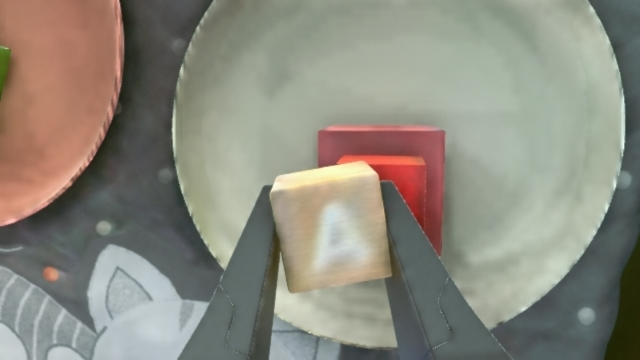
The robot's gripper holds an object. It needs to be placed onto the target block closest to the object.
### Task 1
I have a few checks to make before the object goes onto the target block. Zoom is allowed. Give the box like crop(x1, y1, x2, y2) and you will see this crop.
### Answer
crop(110, 0, 470, 360)
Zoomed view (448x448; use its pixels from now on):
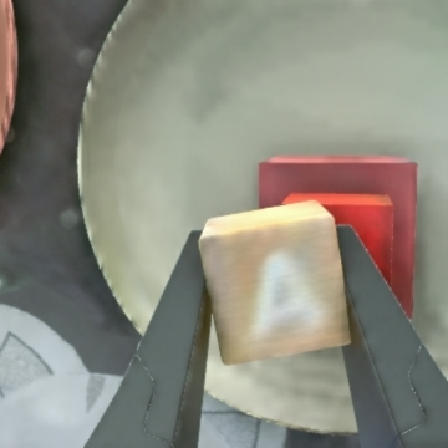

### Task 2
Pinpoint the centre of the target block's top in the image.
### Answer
(335, 259)

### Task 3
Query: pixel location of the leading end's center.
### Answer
(271, 263)

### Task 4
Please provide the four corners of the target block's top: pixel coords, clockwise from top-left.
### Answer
(279, 203), (394, 204), (391, 315), (280, 311)

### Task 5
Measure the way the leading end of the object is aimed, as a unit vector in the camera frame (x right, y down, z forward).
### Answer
[-0.03, -0.15, 0.99]

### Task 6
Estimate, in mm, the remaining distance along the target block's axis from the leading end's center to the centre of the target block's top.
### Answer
Unclear from nearly end-on: about 1 to 18 mm. A look from the side would help.

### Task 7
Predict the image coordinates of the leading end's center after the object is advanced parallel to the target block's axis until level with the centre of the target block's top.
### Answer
(274, 257)

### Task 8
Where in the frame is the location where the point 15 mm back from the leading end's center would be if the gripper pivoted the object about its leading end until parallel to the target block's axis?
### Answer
(263, 277)

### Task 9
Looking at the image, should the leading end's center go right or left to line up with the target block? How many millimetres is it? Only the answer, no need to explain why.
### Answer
16.5 mm right

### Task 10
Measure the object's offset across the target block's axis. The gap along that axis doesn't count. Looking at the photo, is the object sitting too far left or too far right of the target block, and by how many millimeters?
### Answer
Too far left, 16.5 mm

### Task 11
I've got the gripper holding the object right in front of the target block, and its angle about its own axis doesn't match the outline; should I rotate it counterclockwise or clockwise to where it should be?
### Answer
Rotate it 9° clockwise.

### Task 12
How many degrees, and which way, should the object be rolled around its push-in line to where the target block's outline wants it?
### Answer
9° clockwise.

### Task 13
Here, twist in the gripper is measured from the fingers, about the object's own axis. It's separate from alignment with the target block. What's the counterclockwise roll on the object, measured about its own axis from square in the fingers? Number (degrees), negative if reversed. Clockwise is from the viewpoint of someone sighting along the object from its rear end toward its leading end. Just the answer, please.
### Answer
8

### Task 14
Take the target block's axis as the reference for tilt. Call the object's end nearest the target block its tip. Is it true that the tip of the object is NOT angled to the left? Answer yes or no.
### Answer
no

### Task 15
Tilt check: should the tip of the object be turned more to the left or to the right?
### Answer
right
